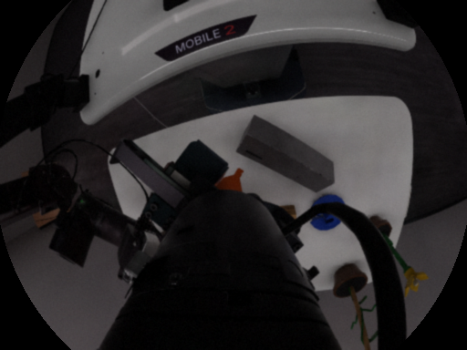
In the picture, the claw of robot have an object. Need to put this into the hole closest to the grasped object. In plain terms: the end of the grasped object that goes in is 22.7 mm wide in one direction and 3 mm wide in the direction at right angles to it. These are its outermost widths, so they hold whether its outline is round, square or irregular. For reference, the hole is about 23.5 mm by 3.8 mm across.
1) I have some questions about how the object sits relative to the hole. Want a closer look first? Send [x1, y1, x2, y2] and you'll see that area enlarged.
[190, 110, 290, 210]
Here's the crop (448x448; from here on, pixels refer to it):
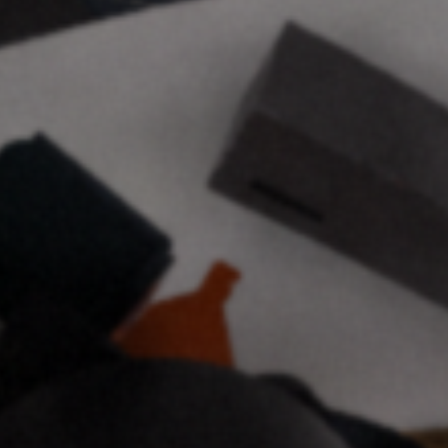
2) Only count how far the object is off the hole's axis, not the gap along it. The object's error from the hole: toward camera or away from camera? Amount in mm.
Away from camera, 6 mm.
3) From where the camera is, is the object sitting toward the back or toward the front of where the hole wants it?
back
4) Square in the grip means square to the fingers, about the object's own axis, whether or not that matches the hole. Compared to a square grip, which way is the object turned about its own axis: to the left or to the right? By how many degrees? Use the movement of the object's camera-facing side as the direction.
Left, 12°
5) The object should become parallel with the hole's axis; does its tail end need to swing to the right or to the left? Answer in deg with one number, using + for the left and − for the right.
-10
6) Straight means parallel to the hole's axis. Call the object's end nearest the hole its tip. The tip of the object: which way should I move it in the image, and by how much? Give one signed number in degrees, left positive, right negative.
10°
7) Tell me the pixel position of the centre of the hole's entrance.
[287, 201]
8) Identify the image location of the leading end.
[228, 267]
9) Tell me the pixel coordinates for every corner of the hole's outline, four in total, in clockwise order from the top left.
[252, 178], [326, 216], [320, 223], [247, 186]
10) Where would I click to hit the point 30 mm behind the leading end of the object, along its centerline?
[176, 353]
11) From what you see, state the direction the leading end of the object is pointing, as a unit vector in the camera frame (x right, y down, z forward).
[0.45, -0.71, 0.54]
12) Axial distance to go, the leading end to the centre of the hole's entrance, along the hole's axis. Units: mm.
23 mm
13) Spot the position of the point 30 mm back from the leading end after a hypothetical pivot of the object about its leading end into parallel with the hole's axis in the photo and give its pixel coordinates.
[195, 364]
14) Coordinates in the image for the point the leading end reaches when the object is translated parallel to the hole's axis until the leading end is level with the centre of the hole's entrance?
[250, 204]
